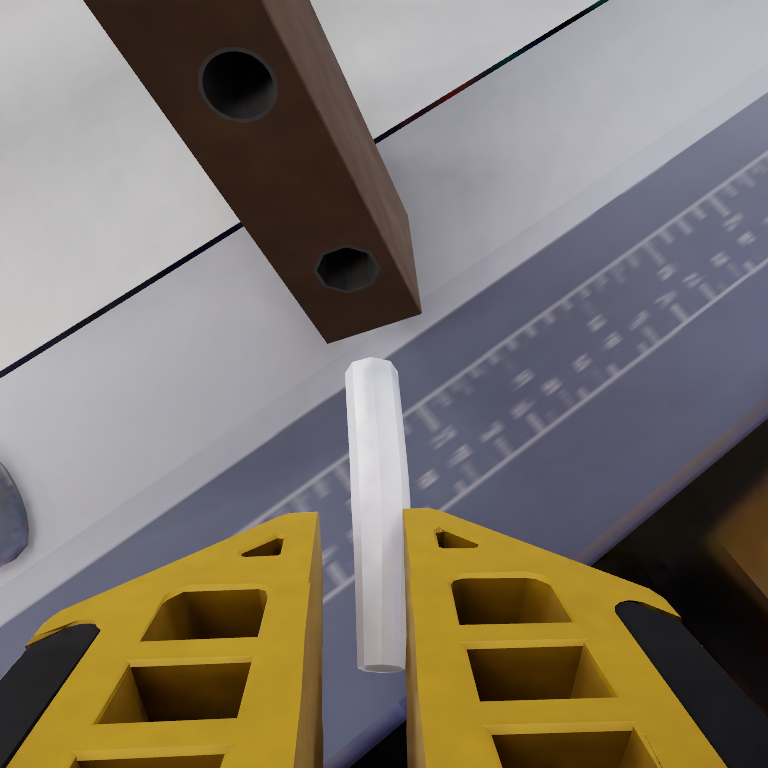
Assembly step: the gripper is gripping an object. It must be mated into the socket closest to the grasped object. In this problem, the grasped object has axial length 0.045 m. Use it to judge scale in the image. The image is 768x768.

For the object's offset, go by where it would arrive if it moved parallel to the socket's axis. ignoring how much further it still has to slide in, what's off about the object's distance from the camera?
it's too close
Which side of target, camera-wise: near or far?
Near.
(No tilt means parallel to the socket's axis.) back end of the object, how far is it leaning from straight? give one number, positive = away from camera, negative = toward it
+6°
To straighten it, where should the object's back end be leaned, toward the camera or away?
It should be leaned toward the camera.
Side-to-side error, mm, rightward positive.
3.1 mm
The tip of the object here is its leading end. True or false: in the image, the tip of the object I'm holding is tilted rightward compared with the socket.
True
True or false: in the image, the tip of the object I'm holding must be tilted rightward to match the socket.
False
